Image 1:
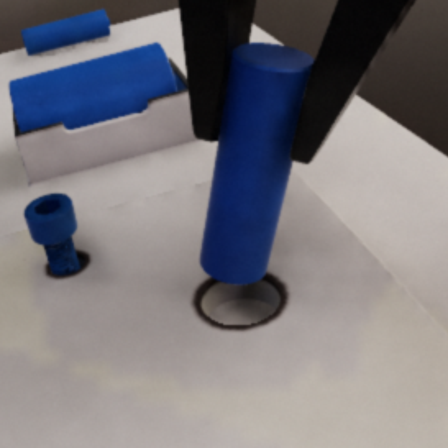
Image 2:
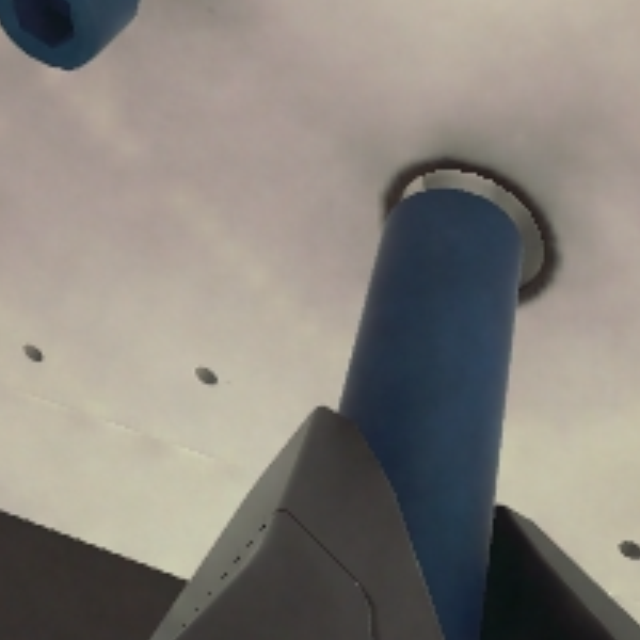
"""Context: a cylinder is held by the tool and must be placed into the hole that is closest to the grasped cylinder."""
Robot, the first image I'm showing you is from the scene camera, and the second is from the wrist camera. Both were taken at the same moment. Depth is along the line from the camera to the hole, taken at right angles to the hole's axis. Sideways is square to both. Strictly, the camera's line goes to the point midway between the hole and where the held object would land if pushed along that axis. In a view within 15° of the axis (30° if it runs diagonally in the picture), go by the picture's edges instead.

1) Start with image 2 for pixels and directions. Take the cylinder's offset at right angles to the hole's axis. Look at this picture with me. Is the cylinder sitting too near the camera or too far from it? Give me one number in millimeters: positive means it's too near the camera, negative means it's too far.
+4 mm
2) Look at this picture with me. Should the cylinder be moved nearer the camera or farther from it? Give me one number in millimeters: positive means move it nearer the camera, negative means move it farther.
-4 mm
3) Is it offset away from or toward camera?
Toward
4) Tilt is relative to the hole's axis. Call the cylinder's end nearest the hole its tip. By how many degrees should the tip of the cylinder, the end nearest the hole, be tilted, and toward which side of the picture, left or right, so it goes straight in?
14° to the right
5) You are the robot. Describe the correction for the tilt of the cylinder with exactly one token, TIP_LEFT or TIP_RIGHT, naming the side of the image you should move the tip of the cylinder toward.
TIP_RIGHT
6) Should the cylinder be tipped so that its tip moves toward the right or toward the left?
Its tip should move toward the right.
